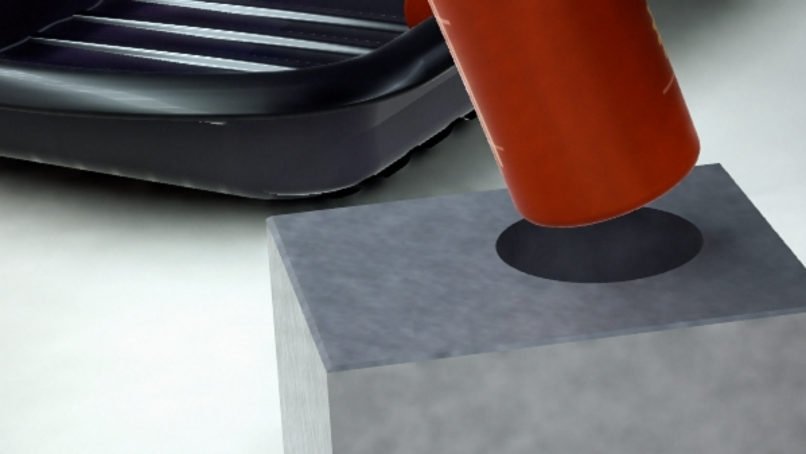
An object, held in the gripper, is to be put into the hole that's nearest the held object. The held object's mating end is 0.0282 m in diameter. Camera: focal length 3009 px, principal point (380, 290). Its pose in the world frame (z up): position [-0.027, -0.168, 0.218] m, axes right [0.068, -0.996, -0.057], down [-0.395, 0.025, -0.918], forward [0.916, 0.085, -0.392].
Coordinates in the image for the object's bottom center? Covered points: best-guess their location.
(612, 184)
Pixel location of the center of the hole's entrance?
(599, 242)
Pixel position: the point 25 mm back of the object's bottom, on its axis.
(552, 32)
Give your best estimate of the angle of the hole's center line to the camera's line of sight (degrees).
68°
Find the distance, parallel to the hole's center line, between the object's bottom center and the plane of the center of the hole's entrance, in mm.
9.2 mm
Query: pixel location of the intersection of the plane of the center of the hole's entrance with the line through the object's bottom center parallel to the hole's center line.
(614, 243)
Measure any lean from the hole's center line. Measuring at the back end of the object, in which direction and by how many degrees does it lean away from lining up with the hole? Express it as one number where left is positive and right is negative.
+18°
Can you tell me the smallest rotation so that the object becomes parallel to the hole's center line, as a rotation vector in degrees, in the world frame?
[18, 3, 0]
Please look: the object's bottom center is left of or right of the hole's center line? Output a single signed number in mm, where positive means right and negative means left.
2.2
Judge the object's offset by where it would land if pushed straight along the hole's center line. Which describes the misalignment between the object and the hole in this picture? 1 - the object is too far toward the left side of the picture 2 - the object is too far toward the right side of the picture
2
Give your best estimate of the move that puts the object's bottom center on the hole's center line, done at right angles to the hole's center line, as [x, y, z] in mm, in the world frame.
[0.7, 2.2, 0.0]
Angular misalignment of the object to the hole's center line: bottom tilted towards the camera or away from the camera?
away
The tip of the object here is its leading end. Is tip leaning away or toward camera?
away
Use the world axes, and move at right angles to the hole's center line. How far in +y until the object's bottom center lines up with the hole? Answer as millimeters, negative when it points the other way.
2.2
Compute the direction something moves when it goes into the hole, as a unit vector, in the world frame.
[0.00, 0.00, -1.00]
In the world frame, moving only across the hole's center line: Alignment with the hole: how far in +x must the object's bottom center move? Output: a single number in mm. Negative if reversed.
0.7
